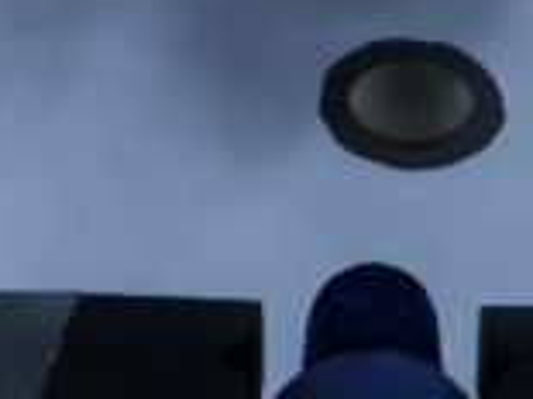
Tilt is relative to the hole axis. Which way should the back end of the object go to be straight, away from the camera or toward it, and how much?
Away from the camera, 33 degrees.
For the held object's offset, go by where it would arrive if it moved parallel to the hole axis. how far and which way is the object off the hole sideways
1.9 mm left
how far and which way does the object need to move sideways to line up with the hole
1.9 mm right
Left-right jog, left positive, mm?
-1.9 mm
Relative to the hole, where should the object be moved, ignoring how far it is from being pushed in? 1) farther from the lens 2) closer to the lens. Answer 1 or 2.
2
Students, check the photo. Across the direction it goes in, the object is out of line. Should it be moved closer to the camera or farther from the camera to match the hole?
Closer
